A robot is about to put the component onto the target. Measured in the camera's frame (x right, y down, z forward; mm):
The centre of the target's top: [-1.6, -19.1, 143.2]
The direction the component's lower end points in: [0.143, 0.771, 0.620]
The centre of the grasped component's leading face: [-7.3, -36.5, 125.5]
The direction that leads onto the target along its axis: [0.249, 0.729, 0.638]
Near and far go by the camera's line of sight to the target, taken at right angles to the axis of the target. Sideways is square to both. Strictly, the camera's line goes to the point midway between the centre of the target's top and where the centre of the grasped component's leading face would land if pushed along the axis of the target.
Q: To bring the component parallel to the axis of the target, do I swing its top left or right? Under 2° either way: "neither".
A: left

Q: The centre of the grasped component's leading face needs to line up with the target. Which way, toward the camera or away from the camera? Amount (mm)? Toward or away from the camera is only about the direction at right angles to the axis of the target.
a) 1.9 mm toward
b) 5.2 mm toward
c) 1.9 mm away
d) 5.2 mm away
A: c

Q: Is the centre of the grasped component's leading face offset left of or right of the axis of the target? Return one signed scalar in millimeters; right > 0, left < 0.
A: 0.3

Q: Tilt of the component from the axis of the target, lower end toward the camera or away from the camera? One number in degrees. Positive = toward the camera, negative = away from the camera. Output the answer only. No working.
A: 1
